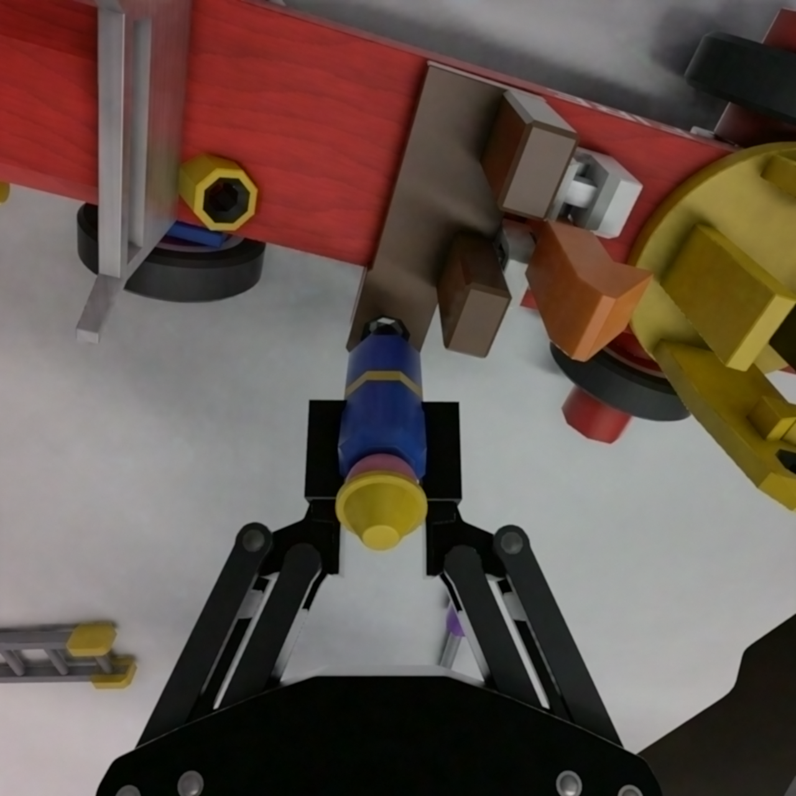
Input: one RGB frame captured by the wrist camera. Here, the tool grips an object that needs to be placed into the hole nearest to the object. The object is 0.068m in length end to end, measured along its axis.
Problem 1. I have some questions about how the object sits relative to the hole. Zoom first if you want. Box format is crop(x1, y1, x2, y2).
crop(310, 270, 450, 410)
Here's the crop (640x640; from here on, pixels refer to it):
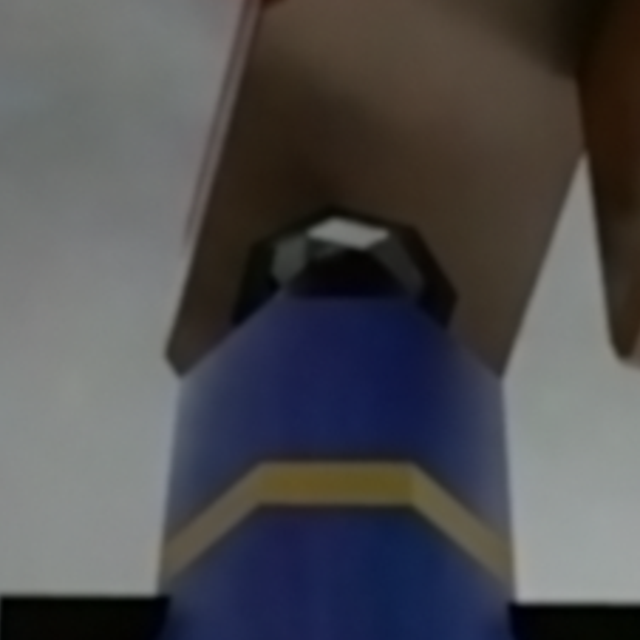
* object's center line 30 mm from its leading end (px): (337, 599)
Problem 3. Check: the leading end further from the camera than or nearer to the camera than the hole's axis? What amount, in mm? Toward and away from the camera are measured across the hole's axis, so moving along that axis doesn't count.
nearer, 3.2 mm
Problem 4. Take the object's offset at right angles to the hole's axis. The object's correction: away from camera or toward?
Away from the camera.
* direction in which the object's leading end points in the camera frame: [0.00, -0.58, 0.82]
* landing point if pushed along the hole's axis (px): (346, 257)
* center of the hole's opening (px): (344, 308)
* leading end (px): (345, 278)
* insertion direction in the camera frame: [0.00, -0.58, 0.82]
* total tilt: 0°
